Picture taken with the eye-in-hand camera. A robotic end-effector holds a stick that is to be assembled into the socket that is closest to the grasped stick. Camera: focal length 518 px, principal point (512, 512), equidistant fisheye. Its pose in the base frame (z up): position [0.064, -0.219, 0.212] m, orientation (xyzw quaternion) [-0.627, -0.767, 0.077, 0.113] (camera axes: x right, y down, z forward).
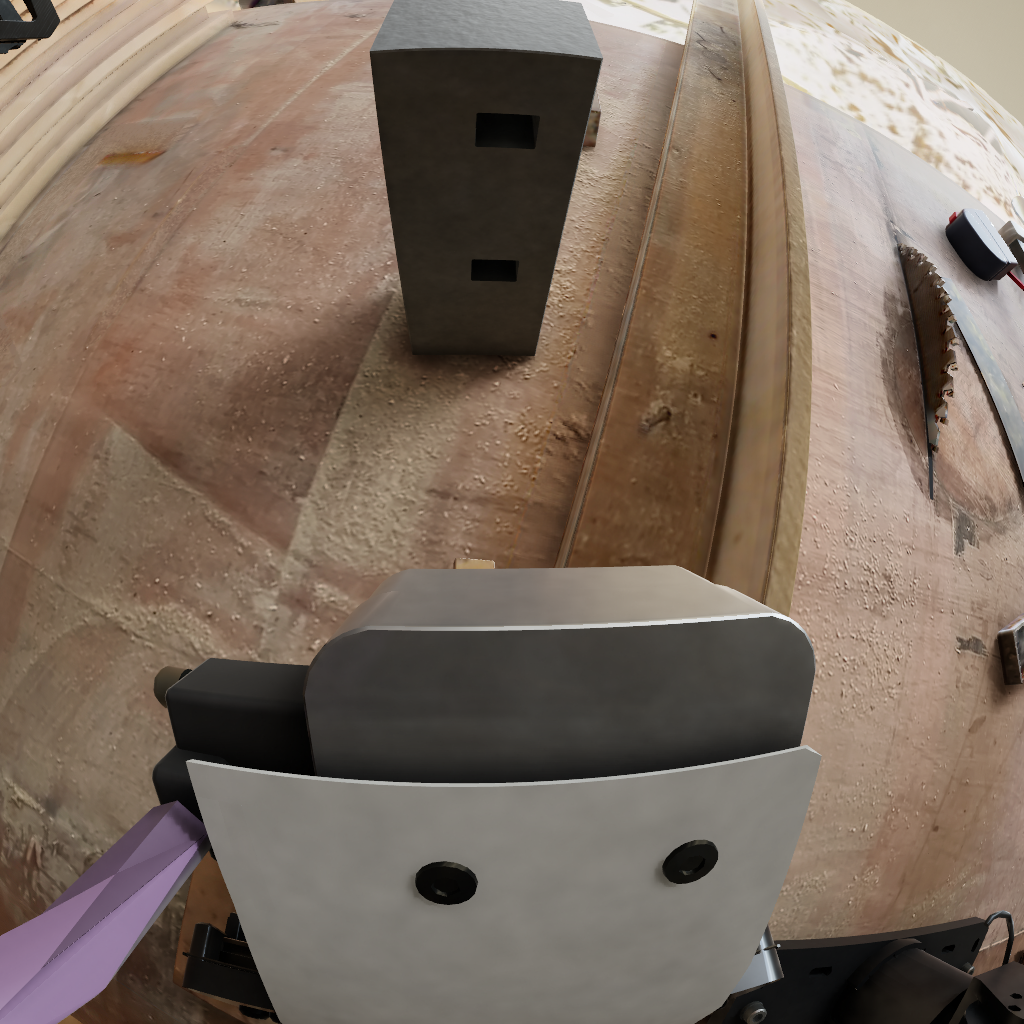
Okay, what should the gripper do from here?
Twist the stick 6° counterclockwise, as seen from its rear end. Move the stick 7.3 mm right and 11.0 mm closer to the camera. Then slide it straight in.

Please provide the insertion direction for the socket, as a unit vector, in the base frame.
[-0.98, -0.21, 0.00]

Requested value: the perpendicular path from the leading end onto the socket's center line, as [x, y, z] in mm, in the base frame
[-1.5, 6.8, 11.2]

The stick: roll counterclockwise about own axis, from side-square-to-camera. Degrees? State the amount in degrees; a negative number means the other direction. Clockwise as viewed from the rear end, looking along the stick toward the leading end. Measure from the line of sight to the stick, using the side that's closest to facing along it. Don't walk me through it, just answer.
-6

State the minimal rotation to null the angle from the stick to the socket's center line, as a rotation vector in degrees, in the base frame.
[0, 1, 0]

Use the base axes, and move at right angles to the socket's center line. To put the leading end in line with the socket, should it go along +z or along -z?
+z

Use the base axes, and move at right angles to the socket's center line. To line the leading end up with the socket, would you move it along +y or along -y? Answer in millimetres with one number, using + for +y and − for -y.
+6.8

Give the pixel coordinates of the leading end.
(473, 560)

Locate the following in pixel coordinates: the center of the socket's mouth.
(494, 270)

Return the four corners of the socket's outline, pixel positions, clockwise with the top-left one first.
(471, 259), (519, 260), (516, 281), (470, 280)

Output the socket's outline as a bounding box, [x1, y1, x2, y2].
[470, 259, 519, 281]

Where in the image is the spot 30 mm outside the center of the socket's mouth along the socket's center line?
(494, 334)

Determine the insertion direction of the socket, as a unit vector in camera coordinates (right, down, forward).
[-0.02, -0.97, 0.26]

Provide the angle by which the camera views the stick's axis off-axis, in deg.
79

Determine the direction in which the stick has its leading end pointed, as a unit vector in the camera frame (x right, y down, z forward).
[-0.02, -0.96, 0.28]

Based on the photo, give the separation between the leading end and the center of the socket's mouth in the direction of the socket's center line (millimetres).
106.3

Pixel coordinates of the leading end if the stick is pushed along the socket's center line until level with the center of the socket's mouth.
(475, 288)
